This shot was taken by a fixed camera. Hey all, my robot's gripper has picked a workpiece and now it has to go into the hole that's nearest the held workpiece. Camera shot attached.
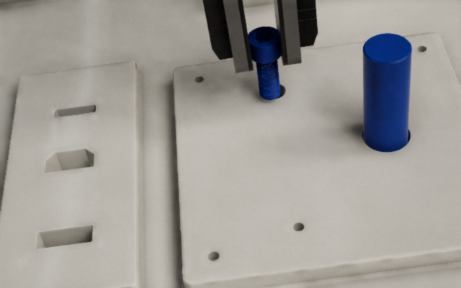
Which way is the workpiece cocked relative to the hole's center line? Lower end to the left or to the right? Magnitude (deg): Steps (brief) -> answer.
Lower end at (270, 93)
20 mm back along its center line: (265, 53)
If it were straight, that would be at (266, 54)
The difference has a component of 0.1 px to the left
At about 2.68 px/mm, that's 0.1 / 2.68 = 0.0 mm
Its top leans asin(0.0 / 20) = 0° that way
Final answer: 0°
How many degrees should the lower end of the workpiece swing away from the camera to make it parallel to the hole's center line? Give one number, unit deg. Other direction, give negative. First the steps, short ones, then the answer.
Lower end at (270, 93)
20 mm back along its center line: (265, 53)
If it were straight, that would be at (266, 54)
The difference has a component of 0.3 px further from the camera
At about 1.71 px/mm, that's 0.3 / 1.71 = 0.2 mm
Its top leans asin(0.2 / 20) = 1° that way, so its lower end points nearer to the camera
Final answer: +1
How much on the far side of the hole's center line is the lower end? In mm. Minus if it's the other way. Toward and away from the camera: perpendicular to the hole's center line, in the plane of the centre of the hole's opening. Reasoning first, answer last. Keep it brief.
Lower end at (270, 93), hole at (273, 91)
Gap along the axis ≈ 1.6 mm
Pushed straight in, it lands at (270, 96)
Its miss has a component of 5.4 px nearer to the camera
Scale that way ≈ 1.71 px/mm
Offset = 5.4 / 1.71 = 3.2 mm
Final answer: -3.2
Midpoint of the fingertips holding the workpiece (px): (264, 39)
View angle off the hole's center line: 48°
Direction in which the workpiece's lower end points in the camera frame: [0.11, 0.71, 0.70]
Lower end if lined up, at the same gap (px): (273, 87)
